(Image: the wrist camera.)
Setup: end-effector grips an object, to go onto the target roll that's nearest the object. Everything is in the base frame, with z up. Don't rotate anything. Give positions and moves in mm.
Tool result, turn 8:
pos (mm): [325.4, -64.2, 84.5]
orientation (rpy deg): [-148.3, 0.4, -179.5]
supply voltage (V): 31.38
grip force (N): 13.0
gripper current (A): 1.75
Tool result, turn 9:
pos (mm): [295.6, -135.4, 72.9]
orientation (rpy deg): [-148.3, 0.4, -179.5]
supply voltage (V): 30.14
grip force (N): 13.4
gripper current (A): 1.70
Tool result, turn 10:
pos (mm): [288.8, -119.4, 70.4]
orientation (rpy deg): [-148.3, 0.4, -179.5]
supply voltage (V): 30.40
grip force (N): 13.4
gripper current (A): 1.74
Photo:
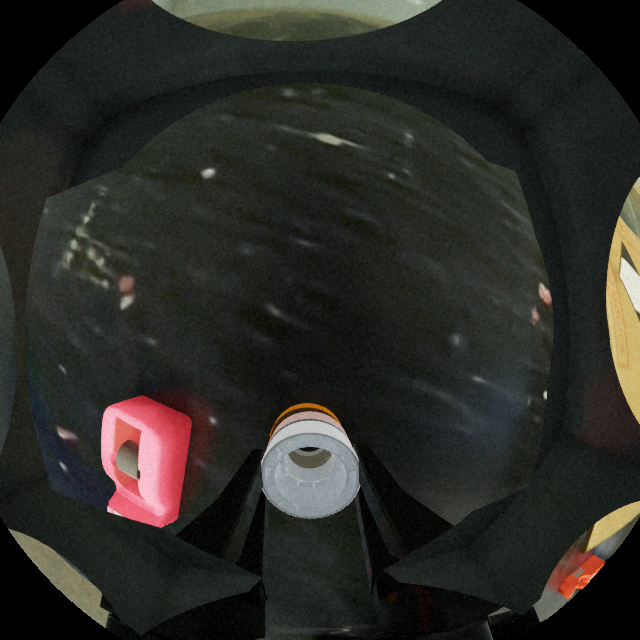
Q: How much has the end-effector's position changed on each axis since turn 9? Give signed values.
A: [-6.8, 16.0, -2.5]
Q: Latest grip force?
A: 13.4 N
